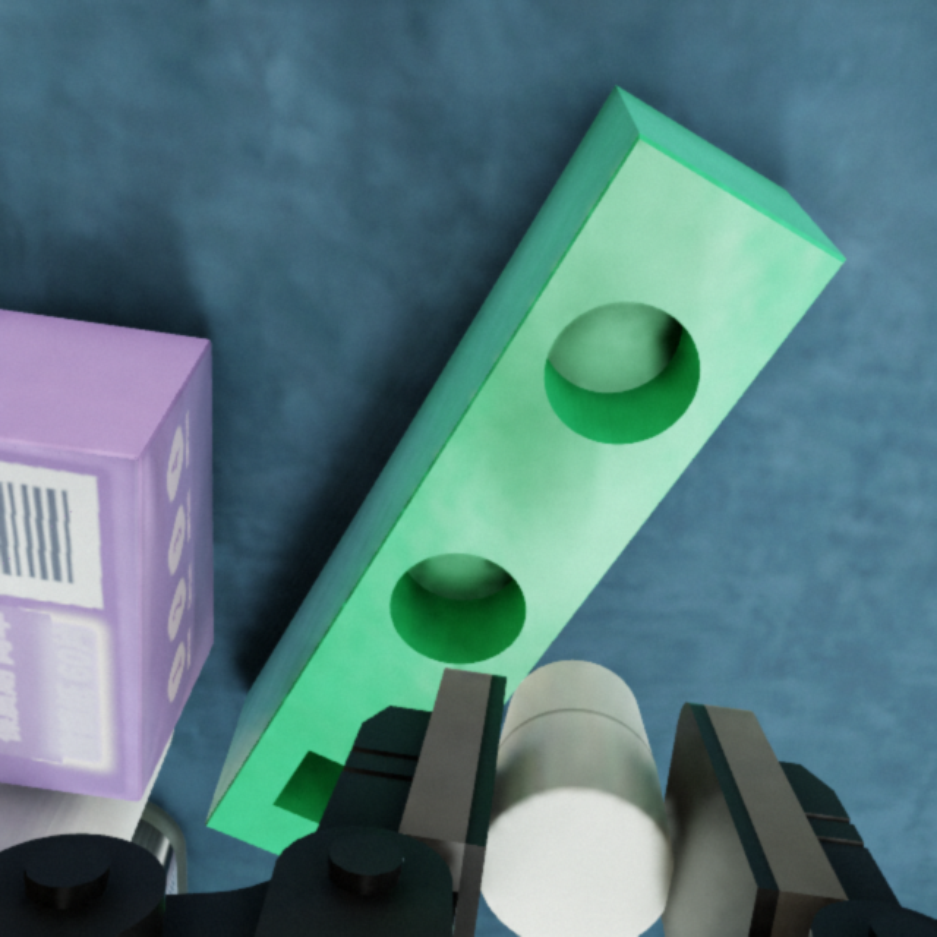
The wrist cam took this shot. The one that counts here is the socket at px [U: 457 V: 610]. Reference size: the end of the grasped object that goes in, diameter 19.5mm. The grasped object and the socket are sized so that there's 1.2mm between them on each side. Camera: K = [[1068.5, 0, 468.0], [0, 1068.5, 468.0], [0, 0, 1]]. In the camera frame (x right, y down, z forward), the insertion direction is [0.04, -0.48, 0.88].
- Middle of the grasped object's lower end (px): (573, 716)
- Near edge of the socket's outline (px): (456, 553)
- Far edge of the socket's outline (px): (459, 664)
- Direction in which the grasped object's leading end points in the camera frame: [0.09, -0.32, 0.94]
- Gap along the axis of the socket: 34 mm
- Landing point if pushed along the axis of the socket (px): (562, 566)
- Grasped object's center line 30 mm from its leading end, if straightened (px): (587, 914)
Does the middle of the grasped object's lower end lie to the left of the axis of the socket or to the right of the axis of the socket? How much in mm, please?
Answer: Right, 17 mm
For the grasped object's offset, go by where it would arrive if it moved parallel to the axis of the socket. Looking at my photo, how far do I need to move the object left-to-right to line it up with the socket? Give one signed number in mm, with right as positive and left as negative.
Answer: -17 mm
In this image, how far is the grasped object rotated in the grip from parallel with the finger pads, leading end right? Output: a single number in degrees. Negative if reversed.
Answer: 0.2
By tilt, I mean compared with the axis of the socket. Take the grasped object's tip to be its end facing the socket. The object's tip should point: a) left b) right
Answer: a
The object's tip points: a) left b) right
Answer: b
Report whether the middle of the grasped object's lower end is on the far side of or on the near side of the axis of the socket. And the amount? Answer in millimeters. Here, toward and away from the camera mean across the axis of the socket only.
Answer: Near side, 9 mm
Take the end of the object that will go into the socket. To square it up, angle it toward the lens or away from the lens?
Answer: Toward the lens
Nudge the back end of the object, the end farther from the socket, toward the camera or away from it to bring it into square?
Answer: Away from it
